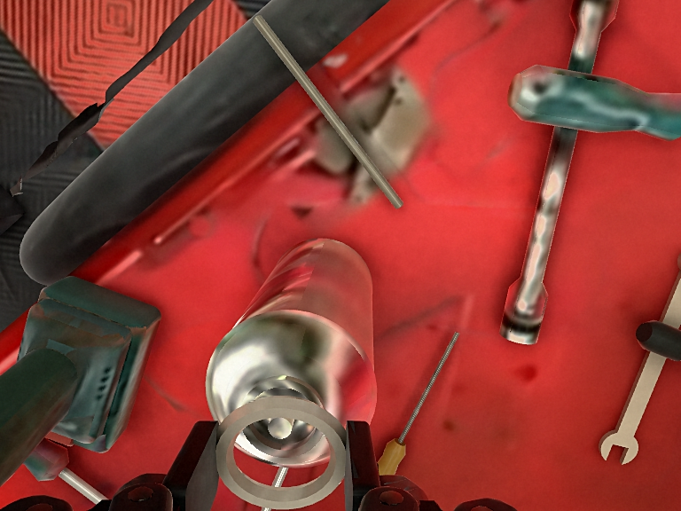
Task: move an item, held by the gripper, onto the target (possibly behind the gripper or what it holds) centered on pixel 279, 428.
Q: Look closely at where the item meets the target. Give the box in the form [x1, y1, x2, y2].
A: [160, 321, 350, 511]
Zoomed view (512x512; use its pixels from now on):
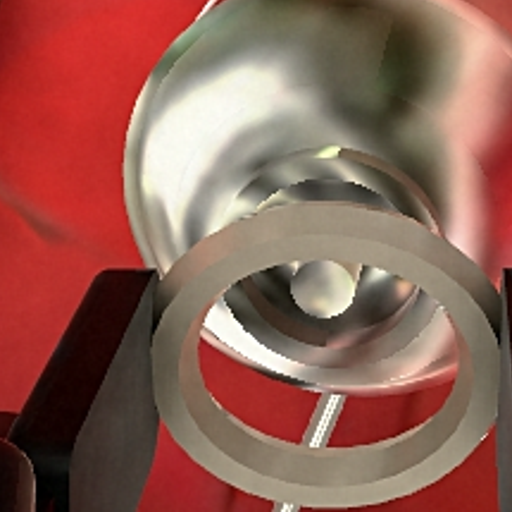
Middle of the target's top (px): (322, 289)
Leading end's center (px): (330, 340)
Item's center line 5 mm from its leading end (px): (326, 374)
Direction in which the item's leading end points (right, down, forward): [-0.02, -0.39, 0.92]
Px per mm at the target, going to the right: 8.0
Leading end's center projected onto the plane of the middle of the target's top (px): (353, 256)
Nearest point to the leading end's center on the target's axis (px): (296, 376)
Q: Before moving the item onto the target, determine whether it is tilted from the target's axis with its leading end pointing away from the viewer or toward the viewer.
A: Toward
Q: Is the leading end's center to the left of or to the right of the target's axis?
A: Right
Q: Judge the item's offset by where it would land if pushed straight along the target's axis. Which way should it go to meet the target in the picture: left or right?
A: Left
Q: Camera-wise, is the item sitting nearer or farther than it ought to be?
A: nearer
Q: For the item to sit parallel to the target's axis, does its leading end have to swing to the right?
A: Yes
